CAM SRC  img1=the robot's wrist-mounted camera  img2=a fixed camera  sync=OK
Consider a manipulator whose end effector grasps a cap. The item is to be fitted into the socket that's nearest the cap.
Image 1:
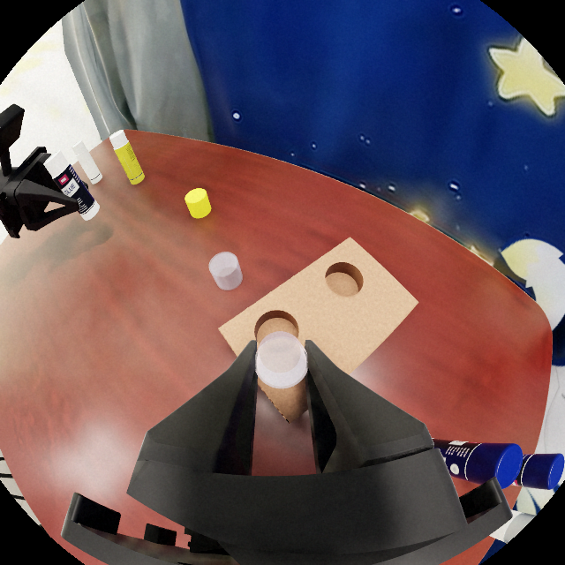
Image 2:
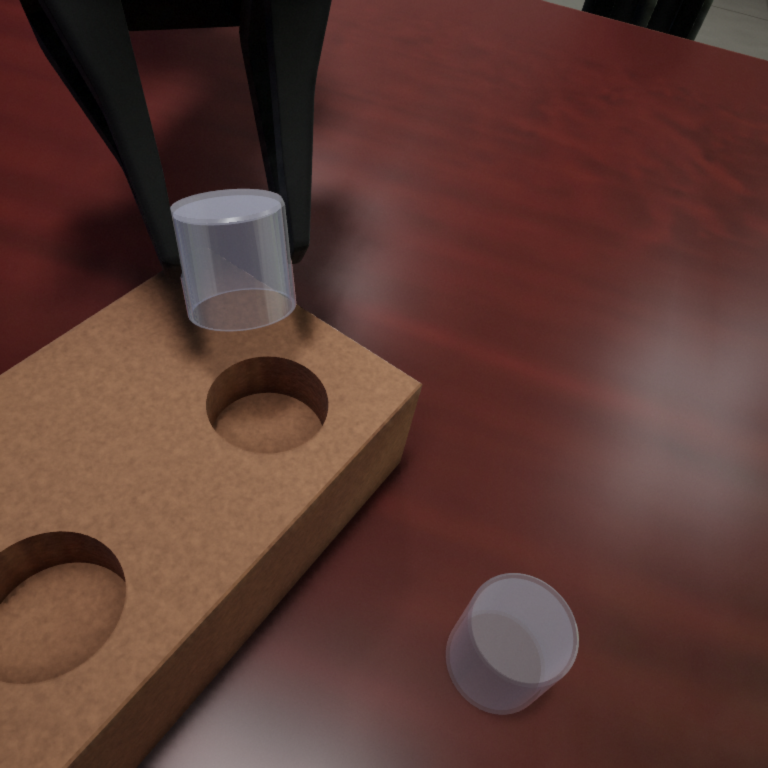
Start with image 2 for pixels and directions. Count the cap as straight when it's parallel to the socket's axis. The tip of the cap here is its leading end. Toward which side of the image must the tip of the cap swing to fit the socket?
Left
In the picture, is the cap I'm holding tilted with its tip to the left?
No
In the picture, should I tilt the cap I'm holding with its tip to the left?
Yes
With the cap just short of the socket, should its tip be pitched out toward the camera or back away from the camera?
Back away from the camera
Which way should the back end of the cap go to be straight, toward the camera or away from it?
Toward the camera, by 22°.
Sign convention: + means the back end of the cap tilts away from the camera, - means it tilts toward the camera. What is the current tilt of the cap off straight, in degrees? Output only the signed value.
+22
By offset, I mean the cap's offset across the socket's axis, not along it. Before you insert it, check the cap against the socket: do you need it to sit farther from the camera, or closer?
Closer
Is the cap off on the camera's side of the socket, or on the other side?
the other side
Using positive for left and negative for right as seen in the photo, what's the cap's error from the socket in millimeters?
+5.4 mm
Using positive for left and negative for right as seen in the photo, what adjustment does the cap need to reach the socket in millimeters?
-5.4 mm
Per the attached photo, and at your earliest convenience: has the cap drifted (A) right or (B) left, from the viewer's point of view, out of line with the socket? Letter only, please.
B
